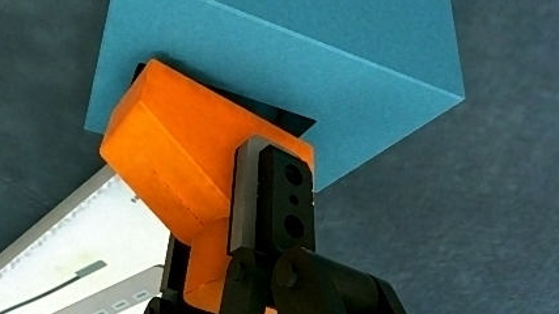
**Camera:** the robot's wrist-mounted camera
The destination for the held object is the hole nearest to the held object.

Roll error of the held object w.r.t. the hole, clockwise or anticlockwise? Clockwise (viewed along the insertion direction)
Clockwise

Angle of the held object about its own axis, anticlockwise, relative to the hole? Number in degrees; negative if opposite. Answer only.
-11

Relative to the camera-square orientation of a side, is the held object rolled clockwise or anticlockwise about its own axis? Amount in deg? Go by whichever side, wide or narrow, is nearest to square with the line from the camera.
26 degrees clockwise

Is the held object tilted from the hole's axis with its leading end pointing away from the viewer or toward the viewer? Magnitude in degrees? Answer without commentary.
9 degrees away

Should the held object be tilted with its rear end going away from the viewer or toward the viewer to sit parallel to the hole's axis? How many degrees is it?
9 degrees away

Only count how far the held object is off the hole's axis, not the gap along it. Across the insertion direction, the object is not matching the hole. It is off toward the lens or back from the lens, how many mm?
Toward the lens, 7 mm.

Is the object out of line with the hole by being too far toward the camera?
Yes

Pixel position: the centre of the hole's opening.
x=217, y=116

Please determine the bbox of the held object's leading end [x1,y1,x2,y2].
[112, 56, 314, 183]

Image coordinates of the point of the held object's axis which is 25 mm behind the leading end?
x=204, y=190

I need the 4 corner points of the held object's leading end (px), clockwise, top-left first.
x=151, y=56, x=314, y=147, x=261, y=183, x=112, y=111

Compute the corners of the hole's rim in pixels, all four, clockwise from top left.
x=138, y=61, x=317, y=120, x=276, y=157, x=121, y=112

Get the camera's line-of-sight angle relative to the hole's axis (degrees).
57

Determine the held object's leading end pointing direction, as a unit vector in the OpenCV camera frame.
[0.10, -0.80, 0.59]

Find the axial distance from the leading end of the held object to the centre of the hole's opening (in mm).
10

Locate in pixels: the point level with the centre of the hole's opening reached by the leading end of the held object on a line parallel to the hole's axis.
x=218, y=105

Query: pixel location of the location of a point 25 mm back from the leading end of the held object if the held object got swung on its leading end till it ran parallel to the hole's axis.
x=205, y=196

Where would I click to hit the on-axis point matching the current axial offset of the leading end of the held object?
x=213, y=139
